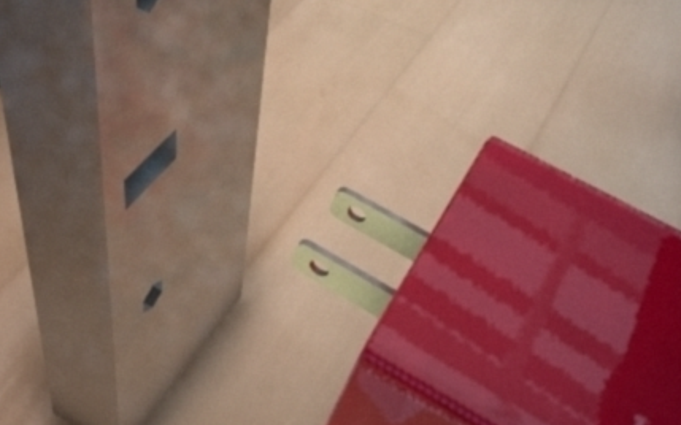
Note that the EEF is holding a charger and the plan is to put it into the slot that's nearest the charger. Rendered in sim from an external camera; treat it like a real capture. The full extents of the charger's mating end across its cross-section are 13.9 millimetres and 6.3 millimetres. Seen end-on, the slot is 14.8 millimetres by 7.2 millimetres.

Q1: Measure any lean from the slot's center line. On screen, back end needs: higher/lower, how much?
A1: Higher, 4.0°

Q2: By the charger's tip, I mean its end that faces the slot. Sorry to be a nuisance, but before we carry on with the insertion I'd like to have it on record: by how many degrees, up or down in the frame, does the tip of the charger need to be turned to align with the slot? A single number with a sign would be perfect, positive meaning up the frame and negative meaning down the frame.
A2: -4.0°

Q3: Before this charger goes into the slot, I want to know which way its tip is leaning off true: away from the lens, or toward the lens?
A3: Toward the lens

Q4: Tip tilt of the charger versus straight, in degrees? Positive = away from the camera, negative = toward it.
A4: -4.7°

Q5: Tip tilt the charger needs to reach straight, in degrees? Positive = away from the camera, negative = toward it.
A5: +4.7°

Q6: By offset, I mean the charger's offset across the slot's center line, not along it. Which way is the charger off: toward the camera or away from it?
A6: Toward the camera, 1 mm.

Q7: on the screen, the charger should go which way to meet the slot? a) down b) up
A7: a

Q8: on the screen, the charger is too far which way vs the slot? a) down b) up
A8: b

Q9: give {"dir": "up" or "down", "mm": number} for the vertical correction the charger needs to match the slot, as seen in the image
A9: {"dir": "down", "mm": 3}
